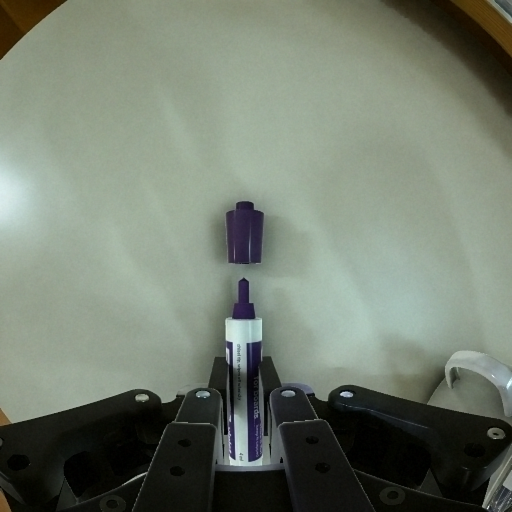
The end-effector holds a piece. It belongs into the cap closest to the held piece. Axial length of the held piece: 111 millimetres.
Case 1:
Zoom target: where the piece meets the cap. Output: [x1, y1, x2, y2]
[170, 210, 290, 330]
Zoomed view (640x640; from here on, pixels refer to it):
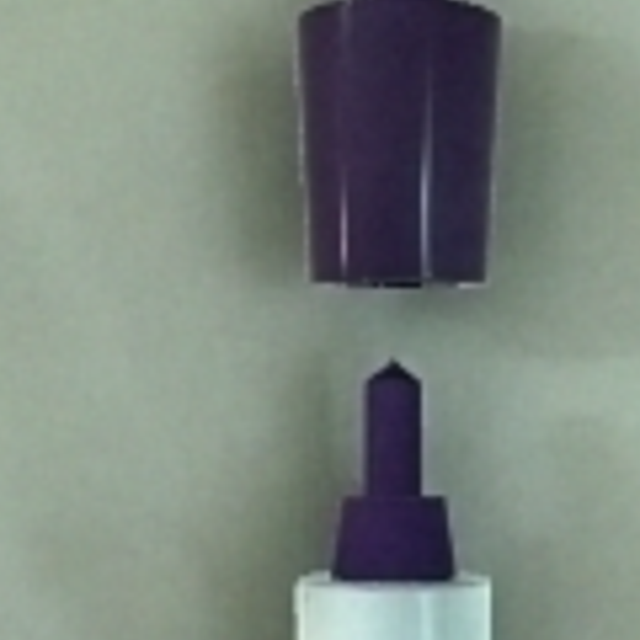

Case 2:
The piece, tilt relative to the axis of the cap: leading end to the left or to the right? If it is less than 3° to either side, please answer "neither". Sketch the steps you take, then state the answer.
Leading end at (393, 359)
20 mm back along its center line: (393, 588)
If it were straight, that would be at (394, 586)
The difference has a component of 0.6 px to the left
At about 11.49 px/mm, that's 0.6 / 11.49 = 0.1 mm
Its back end leans asin(0.1 / 20) = 0° that way
Answer: neither

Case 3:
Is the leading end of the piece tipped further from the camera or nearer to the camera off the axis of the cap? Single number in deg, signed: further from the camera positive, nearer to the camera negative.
4

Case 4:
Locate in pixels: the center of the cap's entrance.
(398, 285)

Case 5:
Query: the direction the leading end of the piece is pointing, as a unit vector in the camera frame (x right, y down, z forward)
[0.00, -0.99, 0.15]

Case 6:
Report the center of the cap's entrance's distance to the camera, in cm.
11.8 cm

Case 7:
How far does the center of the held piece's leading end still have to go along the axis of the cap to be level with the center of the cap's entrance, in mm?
6.4 mm

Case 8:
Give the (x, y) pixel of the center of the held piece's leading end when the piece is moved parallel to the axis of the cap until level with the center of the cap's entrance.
(393, 285)
